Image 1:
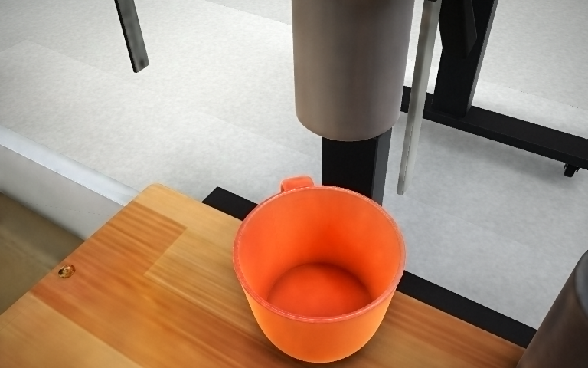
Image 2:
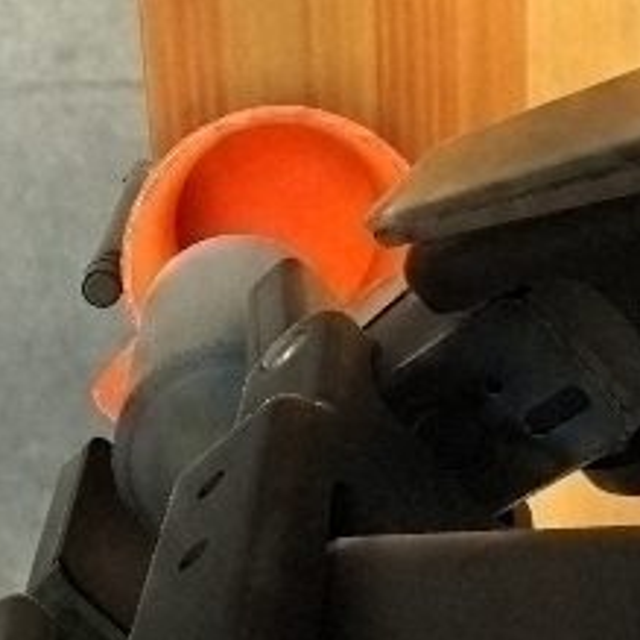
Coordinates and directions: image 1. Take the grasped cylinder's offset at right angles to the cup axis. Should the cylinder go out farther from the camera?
No
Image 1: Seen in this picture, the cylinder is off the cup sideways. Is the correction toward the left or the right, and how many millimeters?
Toward the left, 8 mm
